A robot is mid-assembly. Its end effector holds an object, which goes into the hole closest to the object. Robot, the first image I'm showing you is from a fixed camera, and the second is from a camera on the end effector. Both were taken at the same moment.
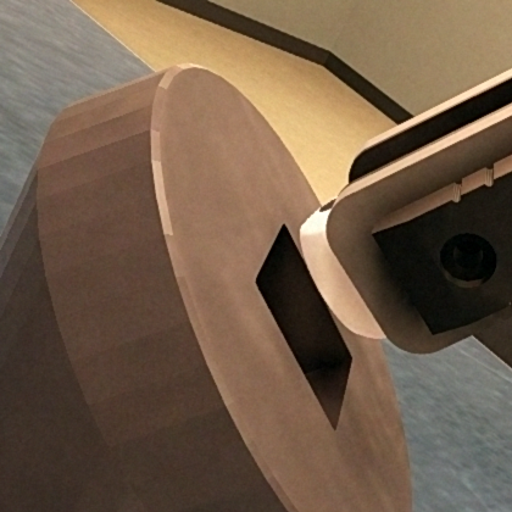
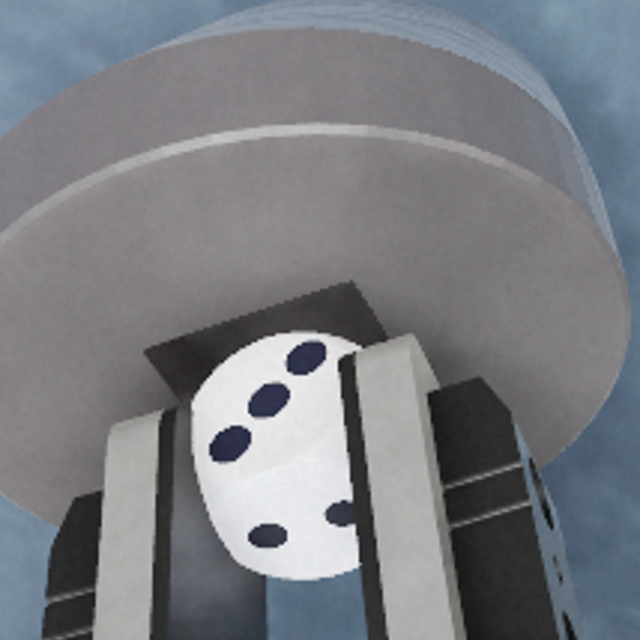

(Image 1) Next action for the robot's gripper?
Tilt the object's tail end 6° down in the image and 3° away from the camera, pivoting on its leading end. Move the object 4.4 mm down in the image. Then push it straight in.
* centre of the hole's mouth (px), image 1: (308, 324)
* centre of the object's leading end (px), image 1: (333, 279)
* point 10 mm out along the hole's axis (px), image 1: (379, 299)
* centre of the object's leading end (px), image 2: (300, 389)
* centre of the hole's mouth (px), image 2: (288, 377)
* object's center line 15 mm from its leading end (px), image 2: (305, 512)
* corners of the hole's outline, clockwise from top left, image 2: (139, 349), (352, 278), (427, 402), (230, 465)
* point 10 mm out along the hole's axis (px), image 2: (297, 459)
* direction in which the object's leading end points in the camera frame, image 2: [-0.05, -0.61, 0.79]
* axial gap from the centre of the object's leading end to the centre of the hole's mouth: 5.0 mm
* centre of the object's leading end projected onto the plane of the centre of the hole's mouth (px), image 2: (295, 349)
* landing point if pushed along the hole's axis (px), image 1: (298, 292)
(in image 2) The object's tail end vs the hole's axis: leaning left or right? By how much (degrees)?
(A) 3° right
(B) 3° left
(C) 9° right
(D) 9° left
B
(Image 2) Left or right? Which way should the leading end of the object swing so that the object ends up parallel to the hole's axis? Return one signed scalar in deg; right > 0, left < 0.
-3
